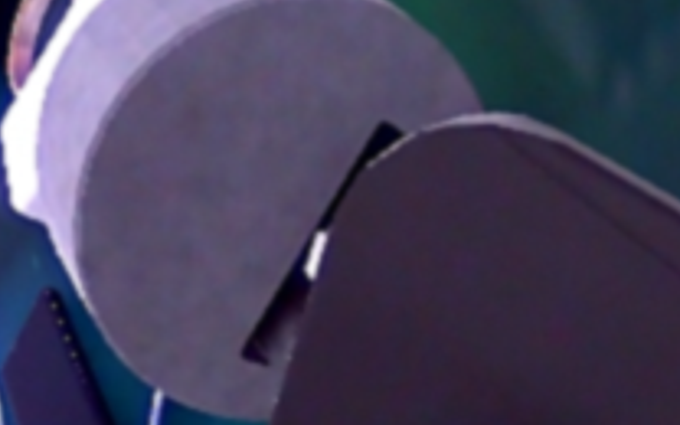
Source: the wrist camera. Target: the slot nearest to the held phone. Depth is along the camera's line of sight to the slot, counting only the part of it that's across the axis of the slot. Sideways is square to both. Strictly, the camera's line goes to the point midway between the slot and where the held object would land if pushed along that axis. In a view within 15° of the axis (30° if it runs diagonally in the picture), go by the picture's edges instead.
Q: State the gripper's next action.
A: Twist the held phone 15° clockwise, as seen from its back end. Move the held phone 4.9 mm to the far side. Then guide it straight in.
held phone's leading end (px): (320, 252)
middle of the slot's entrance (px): (322, 254)
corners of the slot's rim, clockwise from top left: (382, 116), (415, 143), (272, 368), (236, 357)
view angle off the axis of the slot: 40°
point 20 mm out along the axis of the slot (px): (359, 299)
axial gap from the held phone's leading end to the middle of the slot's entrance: 4.8 mm
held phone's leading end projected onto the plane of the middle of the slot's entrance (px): (311, 241)
